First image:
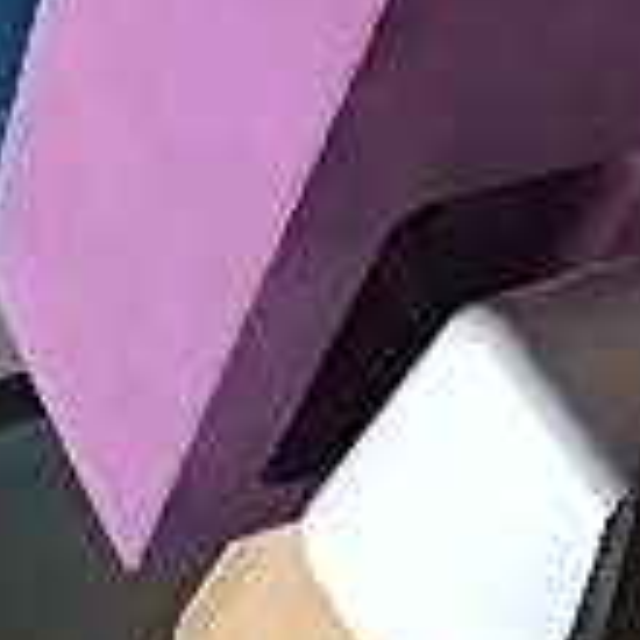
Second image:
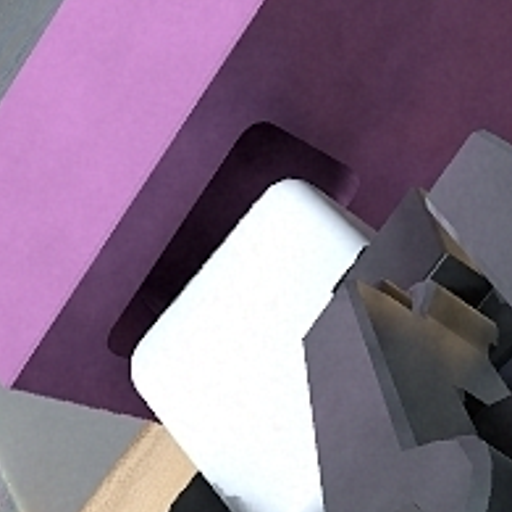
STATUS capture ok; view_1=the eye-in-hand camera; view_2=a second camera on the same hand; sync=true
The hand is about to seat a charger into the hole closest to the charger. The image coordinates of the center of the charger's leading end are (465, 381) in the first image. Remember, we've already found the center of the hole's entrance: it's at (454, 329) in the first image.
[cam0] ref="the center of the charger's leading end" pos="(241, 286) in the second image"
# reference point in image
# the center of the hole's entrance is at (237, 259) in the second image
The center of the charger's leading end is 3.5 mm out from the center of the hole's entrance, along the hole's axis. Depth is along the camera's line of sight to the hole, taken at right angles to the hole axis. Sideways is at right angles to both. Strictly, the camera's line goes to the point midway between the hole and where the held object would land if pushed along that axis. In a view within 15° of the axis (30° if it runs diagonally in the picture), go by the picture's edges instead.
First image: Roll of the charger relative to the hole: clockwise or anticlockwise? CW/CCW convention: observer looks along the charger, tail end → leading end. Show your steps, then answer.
Across its leading end, its midline runs from (361, 414) to (558, 350)
Matched to the hole, that would run from (356, 421) to (564, 342)
So it's rolled about 6° clockwise
=> clockwise
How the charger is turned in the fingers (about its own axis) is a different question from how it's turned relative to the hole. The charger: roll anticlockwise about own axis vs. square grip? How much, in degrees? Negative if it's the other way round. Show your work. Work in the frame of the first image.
Across its leading end, its midline runs from (361, 414) to (558, 350)
Square in the fingers, that would run from (355, 422) to (565, 341)
So it's rolled about 7° clockwise
=> -7
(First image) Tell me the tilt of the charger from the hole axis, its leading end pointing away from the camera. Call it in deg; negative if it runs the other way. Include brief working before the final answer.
If it were straight, the charger would be seen about 69° from end-on
It's seen about 73° from end-on
Its tail end leans 73 - 69 = 4° further from the camera, so its leading end points nearer to the camera
=> -4
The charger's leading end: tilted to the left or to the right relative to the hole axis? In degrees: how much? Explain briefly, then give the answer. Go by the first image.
Leading end at (465, 381)
10 mm back along its center line: (535, 481)
If it were straight, that would be at (532, 480)
The difference has a component of 2.3 px to the right
At about 12.96 px/mm, that's 2.3 / 12.96 = 0.2 mm
Its tail end leans asin(0.2 / 10) = 1° that way, so its leading end points to the left
=> 1° left
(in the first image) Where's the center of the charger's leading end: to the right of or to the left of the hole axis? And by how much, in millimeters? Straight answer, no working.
1.5 mm left
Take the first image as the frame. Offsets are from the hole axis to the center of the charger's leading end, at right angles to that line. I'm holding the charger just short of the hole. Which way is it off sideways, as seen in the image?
Left.
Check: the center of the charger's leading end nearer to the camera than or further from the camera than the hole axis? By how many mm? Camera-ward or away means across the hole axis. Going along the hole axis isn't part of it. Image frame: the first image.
1.8 mm further
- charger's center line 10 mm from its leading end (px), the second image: (282, 330)
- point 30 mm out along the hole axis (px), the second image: (366, 387)
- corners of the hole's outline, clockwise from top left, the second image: (254, 113), (367, 177), (223, 385), (97, 349)
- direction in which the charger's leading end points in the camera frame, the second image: [-0.58, -0.56, 0.60]
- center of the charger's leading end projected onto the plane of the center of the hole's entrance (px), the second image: (228, 273)
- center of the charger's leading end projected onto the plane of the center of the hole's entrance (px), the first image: (442, 347)
